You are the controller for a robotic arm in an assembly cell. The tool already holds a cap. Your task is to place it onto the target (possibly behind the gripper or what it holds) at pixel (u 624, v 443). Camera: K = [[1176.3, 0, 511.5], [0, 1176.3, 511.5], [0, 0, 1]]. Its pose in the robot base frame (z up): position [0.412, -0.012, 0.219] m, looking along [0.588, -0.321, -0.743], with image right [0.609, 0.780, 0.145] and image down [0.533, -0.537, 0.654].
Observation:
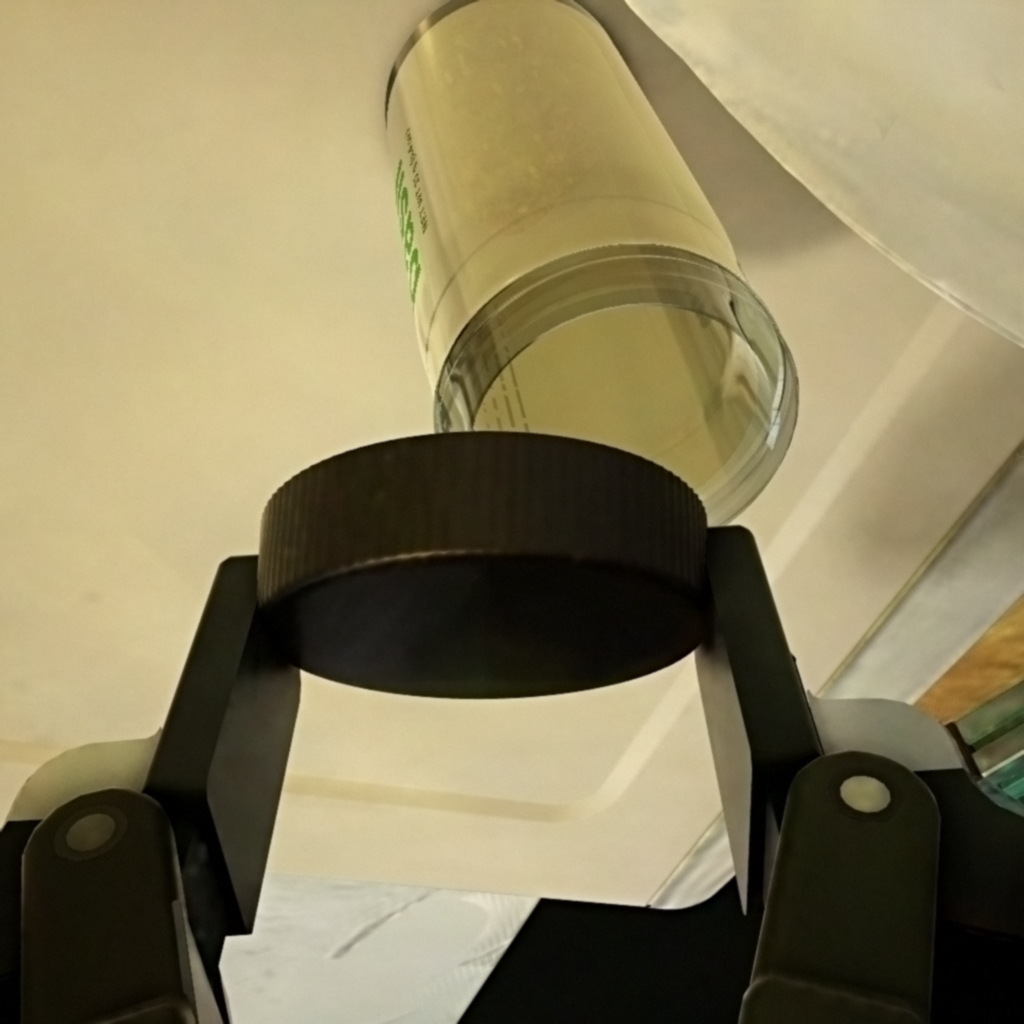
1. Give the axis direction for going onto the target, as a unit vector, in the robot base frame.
[0.00, 0.00, -1.00]
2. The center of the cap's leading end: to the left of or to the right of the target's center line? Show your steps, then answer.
Leading end at (485, 534), target at (624, 443)
Gap along the axis ≈ 11.5 mm
Pushed straight on, it lands at (473, 472)
Its miss has a component of 153.2 px to the left
Scale that way ≈ 8.06 px/mm
Offset = 153.2 / 8.06 = 19.0 mm
So: Left
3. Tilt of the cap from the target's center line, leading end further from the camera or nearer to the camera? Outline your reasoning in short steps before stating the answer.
If it were straight, the cap would be seen about 43° from end-on
It's seen about 66° from end-on
Its rear end leans 66 - 43 = 23° further from the camera, so its leading end points nearer to the camera
So: Nearer
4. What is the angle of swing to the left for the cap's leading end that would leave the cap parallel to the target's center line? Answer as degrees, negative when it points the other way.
+12
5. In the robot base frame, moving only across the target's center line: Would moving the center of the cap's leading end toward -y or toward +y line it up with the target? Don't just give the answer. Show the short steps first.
Move to the right ≈ 19.0 mm, along [0.42, 0.91, 0.00]
Move further from the camera ≈ 1.9 mm, along [0.91, -0.42, 0.00]
y: 19.0 × 0.91 + 1.9 × -0.42 = 16.5 mm
So: +y
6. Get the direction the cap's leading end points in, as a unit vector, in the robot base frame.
[-0.25, 0.34, -0.91]
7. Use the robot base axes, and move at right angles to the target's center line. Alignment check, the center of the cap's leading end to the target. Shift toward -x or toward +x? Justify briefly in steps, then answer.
Move to the right ≈ 19.0 mm, along [0.42, 0.91, 0.00]
Move further from the camera ≈ 1.9 mm, along [0.91, -0.42, 0.00]
x: 19.0 × 0.42 + 1.9 × 0.91 = 9.7 mm
So: +x
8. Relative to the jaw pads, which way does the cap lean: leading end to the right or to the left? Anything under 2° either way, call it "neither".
neither
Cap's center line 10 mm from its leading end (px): (485, 615)
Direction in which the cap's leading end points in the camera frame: [-0.02, -0.91, 0.42]
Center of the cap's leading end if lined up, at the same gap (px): (645, 502)
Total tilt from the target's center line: 25°
